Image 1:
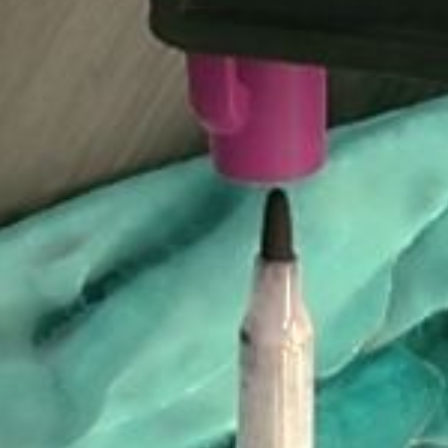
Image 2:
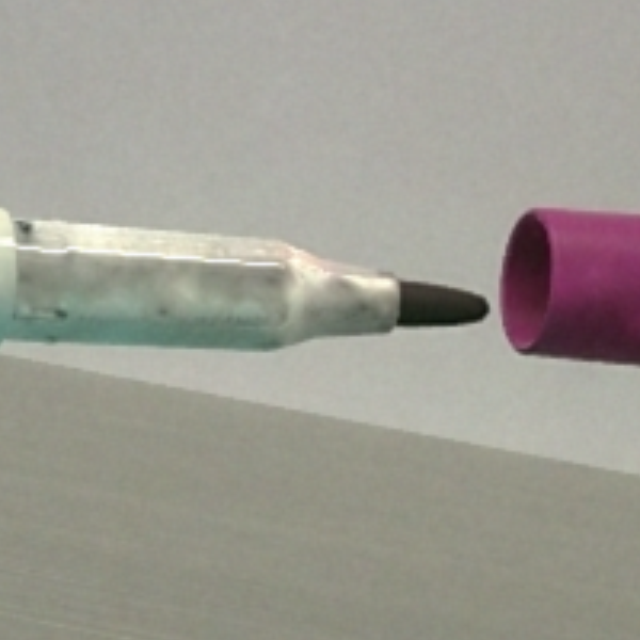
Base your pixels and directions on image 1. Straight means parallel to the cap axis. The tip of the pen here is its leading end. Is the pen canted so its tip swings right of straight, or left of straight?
Right
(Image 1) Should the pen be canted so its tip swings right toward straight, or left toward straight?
Left
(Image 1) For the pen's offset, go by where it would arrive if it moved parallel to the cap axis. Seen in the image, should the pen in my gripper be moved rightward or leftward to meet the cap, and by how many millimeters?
Leftward, 1 mm
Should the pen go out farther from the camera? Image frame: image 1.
No
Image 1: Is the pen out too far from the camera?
Yes
